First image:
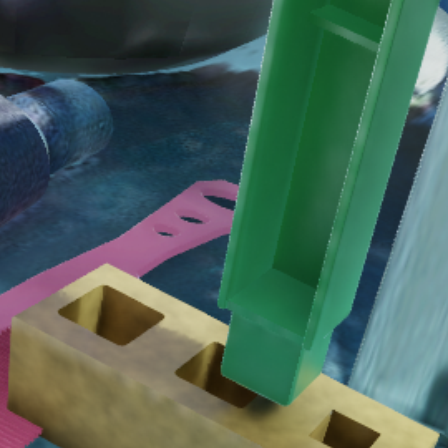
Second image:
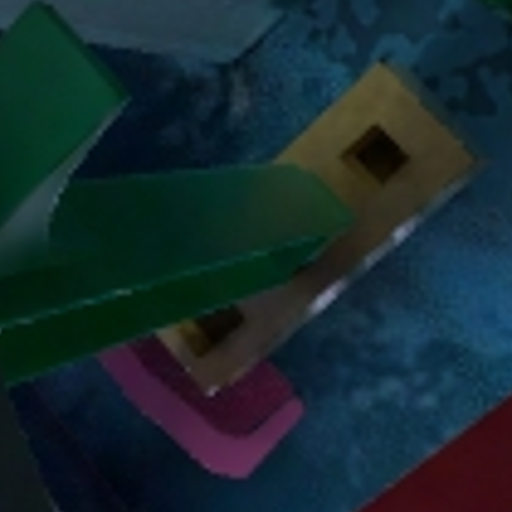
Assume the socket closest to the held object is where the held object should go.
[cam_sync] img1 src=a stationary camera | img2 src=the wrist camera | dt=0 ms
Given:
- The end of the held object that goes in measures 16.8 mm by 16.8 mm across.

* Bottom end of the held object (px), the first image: (271, 375)
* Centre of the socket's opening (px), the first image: (227, 373)
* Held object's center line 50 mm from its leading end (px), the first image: (322, 161)
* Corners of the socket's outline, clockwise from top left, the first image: (171, 373), (214, 340), (280, 374), (241, 410)
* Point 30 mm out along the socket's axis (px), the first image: (253, 257)
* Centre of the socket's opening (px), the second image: (284, 239)
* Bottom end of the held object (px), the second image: (310, 215)
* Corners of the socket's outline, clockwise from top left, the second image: (237, 235), (286, 190), (333, 242), (282, 287)
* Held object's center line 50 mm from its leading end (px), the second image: (240, 232)
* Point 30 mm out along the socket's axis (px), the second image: (245, 248)
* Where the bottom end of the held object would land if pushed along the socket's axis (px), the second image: (316, 214)
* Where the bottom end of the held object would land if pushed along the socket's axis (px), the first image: (265, 396)

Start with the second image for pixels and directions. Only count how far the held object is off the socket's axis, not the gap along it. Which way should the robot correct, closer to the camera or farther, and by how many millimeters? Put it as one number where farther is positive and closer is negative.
+9.3 mm

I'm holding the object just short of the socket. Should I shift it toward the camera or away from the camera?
I should shift it away from the camera.

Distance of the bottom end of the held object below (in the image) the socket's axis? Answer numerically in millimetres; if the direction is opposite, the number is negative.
-4.3

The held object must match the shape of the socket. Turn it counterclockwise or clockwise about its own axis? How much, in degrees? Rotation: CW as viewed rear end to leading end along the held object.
0 deg

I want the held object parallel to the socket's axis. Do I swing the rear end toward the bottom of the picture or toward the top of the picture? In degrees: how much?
Up, 1 deg

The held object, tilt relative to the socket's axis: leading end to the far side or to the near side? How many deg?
Near side, 1 deg

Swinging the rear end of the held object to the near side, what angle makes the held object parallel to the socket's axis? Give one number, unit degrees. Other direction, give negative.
1

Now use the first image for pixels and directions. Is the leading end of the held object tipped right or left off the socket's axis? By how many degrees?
Right, 1 deg
